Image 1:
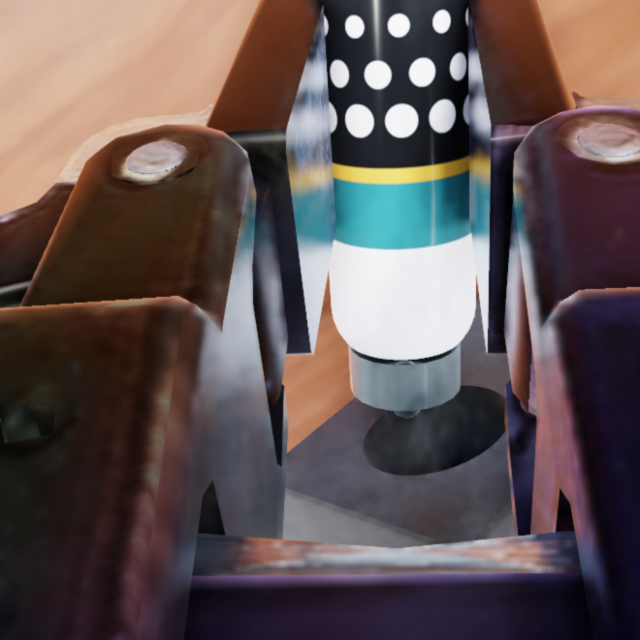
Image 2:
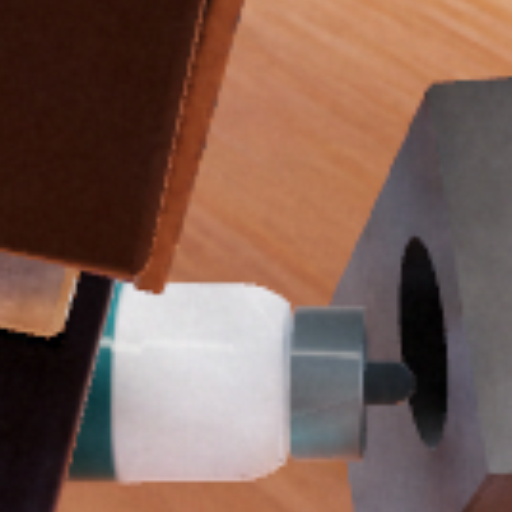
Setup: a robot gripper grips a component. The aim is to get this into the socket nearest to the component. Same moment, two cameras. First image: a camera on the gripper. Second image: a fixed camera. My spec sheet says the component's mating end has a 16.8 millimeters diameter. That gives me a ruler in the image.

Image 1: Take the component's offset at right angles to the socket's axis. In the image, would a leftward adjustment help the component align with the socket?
No
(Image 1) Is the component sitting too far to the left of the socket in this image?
Yes
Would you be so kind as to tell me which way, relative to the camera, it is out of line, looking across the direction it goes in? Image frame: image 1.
Away from the camera
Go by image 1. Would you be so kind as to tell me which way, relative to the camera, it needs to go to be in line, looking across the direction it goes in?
Toward the camera
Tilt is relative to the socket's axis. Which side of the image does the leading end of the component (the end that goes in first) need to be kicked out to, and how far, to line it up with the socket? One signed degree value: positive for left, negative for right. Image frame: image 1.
-15°
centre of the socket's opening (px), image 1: [435, 427]
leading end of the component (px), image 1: [406, 416]
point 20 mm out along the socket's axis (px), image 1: [384, 280]
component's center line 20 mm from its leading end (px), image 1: [401, 260]
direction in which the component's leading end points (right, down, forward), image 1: [0.06, 0.92, 0.39]
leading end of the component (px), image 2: [414, 383]
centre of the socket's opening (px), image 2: [422, 342]
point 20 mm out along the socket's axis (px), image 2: [188, 365]
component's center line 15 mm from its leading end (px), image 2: [236, 382]
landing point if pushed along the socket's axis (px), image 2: [430, 381]
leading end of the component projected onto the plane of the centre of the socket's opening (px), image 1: [409, 425]
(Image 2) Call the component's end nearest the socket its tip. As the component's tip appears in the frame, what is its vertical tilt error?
Tip tilted down
